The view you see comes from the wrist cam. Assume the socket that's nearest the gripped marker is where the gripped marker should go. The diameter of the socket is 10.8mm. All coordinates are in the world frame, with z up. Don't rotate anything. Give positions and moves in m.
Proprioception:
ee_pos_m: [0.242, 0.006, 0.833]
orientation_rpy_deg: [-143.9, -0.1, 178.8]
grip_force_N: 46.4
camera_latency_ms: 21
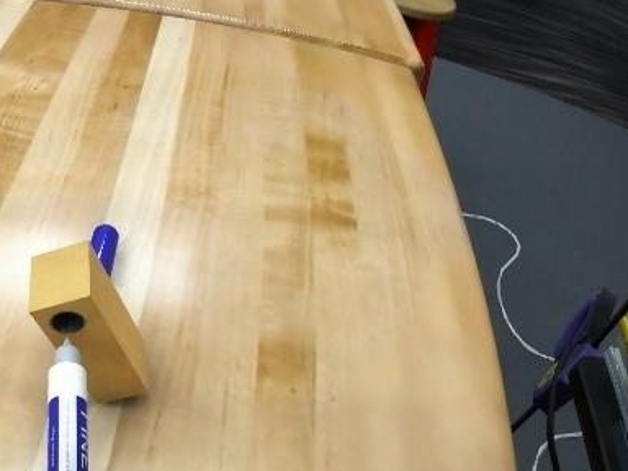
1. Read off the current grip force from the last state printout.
46.4 N
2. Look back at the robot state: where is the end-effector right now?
[0.242, 0.006, 0.833]
